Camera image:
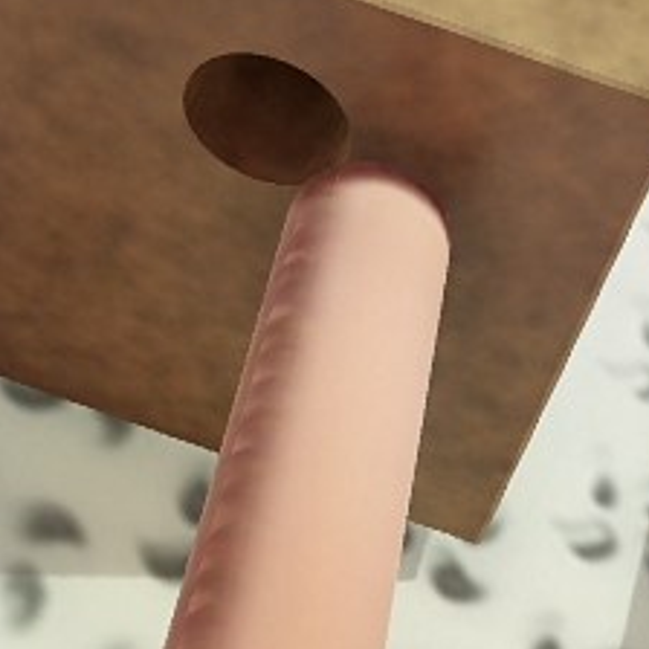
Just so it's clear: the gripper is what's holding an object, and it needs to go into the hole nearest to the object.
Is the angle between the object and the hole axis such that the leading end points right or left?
left

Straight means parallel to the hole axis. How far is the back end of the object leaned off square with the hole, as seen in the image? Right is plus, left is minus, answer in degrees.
4°

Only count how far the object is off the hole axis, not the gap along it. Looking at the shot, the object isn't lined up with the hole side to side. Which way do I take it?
Left

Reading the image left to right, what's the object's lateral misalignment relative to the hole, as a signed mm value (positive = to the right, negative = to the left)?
+12.7 mm

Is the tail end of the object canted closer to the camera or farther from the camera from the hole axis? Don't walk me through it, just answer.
closer

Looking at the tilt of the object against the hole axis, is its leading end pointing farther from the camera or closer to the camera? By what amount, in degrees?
farther, 15 degrees

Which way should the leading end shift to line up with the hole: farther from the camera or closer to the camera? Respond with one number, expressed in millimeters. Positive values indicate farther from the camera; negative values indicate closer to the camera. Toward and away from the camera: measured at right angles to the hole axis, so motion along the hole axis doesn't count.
-2.2

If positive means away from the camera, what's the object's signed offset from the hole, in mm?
+2.2 mm

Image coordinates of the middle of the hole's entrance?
(266, 121)

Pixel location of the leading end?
(368, 231)

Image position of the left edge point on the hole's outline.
(184, 86)

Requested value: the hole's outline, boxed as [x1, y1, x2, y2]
[182, 52, 350, 185]

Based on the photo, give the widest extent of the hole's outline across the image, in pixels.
177 px

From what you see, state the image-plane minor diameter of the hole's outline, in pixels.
120 px

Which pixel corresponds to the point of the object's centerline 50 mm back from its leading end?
(281, 622)

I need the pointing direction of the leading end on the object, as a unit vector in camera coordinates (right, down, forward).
[0.15, -0.64, 0.76]

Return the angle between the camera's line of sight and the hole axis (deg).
47 degrees

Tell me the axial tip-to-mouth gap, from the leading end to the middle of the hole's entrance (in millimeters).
5.6 mm

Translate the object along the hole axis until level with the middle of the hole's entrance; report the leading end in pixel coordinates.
(385, 189)

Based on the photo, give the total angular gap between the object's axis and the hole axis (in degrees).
15 degrees
